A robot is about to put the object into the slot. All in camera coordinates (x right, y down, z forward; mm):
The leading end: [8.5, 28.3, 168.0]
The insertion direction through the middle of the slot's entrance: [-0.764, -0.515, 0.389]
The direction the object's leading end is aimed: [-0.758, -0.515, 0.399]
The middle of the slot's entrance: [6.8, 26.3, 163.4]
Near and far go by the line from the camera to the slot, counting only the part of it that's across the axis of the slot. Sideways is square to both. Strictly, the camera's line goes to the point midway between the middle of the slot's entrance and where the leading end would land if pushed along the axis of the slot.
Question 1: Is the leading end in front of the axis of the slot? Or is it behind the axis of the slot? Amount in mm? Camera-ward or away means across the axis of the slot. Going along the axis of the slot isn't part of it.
behind, 5.2 mm

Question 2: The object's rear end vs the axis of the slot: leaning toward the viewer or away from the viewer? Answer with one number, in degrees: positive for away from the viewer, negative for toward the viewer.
-1

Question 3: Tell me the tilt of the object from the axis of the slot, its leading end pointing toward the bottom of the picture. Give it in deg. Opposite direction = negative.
0
